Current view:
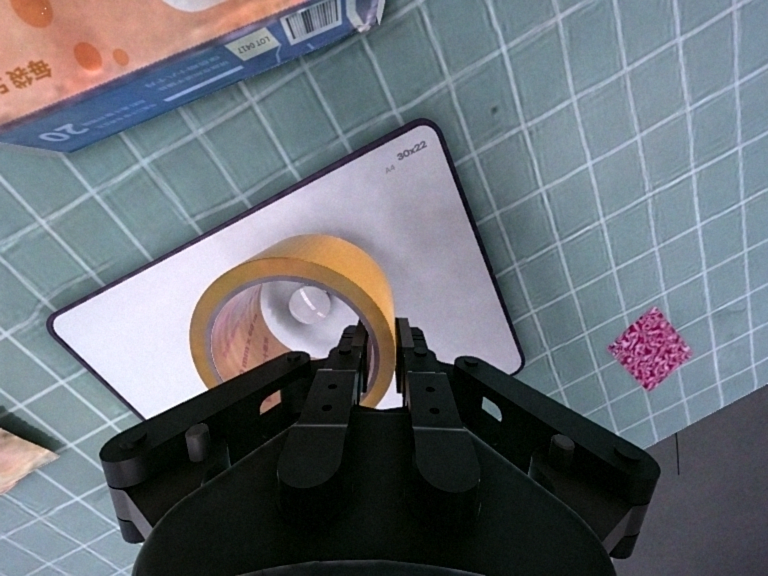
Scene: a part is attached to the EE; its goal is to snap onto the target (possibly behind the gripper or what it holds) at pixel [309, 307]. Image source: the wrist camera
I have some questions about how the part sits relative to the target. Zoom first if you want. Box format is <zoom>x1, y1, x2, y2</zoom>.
<zoom>220, 240, 430, 450</zoom>
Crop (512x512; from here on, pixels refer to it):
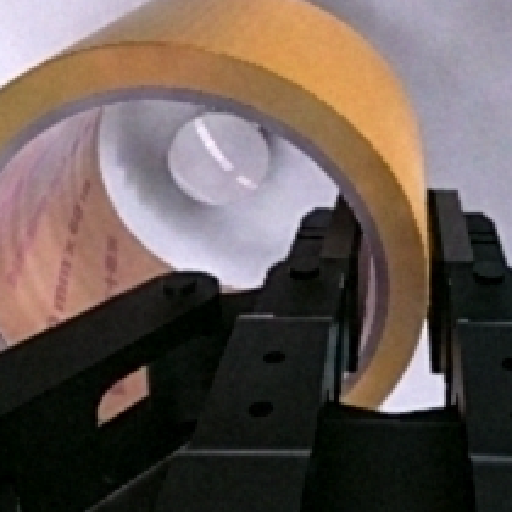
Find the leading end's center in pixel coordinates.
x=242, y=165
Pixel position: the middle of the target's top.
x=218, y=163
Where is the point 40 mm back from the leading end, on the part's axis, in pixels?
x=201, y=244
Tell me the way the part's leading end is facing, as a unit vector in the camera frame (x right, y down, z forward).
[0.01, -0.35, 0.94]
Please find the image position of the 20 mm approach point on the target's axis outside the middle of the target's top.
x=209, y=192
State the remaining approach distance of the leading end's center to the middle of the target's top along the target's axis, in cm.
2.03 cm
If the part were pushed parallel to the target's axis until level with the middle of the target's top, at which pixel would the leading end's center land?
x=247, y=138
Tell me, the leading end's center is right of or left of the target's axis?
right
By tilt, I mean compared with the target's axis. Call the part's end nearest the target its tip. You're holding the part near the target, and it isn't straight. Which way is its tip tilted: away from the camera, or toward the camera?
toward
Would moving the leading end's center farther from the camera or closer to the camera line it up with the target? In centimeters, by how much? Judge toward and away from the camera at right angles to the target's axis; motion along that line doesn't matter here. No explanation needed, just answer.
farther, 0.95 cm
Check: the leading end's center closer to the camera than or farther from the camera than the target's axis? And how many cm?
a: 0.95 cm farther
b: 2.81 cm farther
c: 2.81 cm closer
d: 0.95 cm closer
d
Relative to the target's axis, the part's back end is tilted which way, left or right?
left
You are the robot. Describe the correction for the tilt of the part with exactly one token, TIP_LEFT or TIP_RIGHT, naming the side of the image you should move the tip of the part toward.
TIP_LEFT
